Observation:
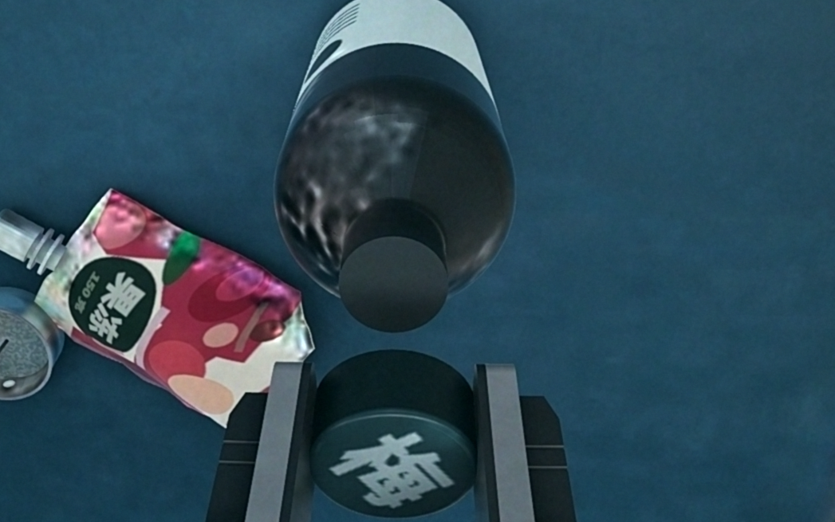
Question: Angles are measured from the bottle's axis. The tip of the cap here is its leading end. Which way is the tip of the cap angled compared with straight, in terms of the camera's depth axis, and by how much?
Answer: Toward the camera, 12°
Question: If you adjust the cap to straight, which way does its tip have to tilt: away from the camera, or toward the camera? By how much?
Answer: Away from the camera, 12 degrees
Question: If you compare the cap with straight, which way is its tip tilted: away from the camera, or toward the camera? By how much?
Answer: Toward the camera, 12 degrees
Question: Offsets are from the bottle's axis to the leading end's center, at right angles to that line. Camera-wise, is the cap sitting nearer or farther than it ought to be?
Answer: farther
